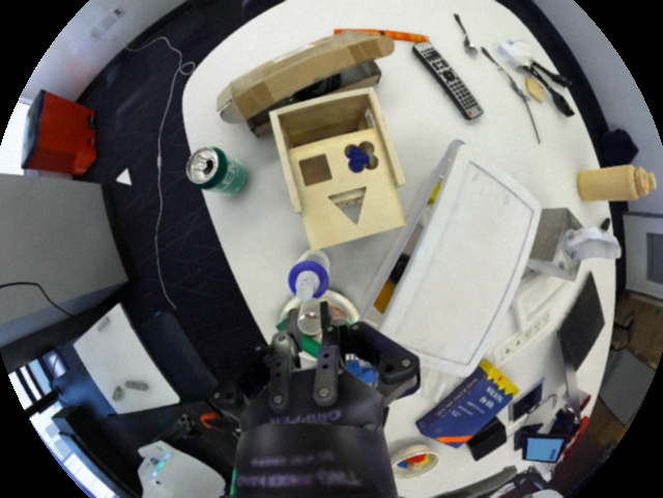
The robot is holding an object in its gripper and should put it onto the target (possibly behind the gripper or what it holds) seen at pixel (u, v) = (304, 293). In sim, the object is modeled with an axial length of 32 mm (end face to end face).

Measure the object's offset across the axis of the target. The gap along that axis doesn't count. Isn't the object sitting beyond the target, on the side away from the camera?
Yes
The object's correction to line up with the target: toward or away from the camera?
Toward
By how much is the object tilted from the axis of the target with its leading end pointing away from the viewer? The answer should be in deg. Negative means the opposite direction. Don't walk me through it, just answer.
-2
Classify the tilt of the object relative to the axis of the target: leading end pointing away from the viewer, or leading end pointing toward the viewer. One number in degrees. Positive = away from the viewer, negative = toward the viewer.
-2
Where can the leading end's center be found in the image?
(313, 309)
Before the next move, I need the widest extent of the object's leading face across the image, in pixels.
25
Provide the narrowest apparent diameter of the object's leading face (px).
23
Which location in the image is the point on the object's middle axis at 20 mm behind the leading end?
(311, 317)
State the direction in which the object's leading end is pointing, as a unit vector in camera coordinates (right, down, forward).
[0.00, -0.14, 0.99]
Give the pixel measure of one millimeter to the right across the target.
1.0
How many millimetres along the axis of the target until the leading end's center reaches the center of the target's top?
Can't tell exactly from this far: roughly 3 to 28 mm. A closer look would settle it.
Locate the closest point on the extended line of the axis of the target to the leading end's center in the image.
(302, 298)
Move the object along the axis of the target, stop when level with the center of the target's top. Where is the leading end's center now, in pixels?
(314, 303)
